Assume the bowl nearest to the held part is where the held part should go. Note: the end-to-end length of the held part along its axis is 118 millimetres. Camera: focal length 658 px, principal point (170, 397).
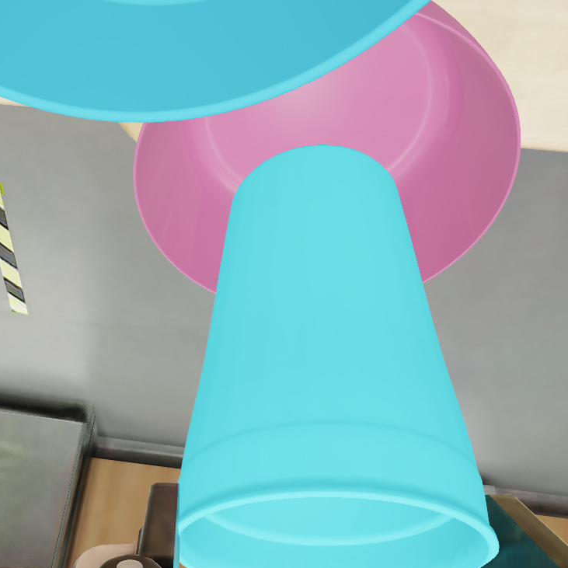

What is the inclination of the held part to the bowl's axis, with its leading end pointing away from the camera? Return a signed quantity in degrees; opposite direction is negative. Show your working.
Leading end at (312, 209)
50 mm back along its center line: (316, 330)
If it were straight, that would be at (315, 325)
The difference has a component of 4.6 px further from the camera
At about 2.22 px/mm, that's 4.6 / 2.22 = 2.1 mm
Its rear end leans asin(2.1 / 50) = 2° that way, so its leading end points nearer to the camera
=> -2

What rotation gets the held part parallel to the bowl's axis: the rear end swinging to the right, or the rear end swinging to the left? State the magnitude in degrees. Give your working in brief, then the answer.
Leading end at (312, 209)
50 mm back along its center line: (316, 330)
If it were straight, that would be at (315, 325)
The difference has a component of 1.1 px to the right
At about 3.53 px/mm, that's 1.1 / 3.53 = 0.3 mm
Its rear end leans asin(0.3 / 50) = 0° that way
=> 0 degrees

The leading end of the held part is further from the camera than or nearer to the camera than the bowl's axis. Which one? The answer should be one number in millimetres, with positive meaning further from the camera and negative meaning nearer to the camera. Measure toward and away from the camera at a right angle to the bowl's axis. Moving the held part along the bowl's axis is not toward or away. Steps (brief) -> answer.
Leading end at (312, 209), bowl at (315, 192)
Gap along the axis ≈ 1.9 mm
Pushed straight in, it lands at (312, 205)
Its miss has a component of 12.7 px further from the camera
Scale that way ≈ 2.44 px/mm
Offset = 12.7 / 2.44 = 5.2 mm
=> 5.2

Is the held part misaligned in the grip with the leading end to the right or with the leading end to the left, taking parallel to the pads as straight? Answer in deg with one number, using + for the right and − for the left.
3

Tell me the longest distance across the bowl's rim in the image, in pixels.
383 px

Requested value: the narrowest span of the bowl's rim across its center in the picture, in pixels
300 px

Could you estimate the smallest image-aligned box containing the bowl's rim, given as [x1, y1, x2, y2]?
[137, 5, 516, 312]

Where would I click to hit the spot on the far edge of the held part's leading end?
(314, 264)

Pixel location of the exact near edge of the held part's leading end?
(311, 142)

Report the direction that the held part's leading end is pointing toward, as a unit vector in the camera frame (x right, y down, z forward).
[0.09, -0.85, 0.52]
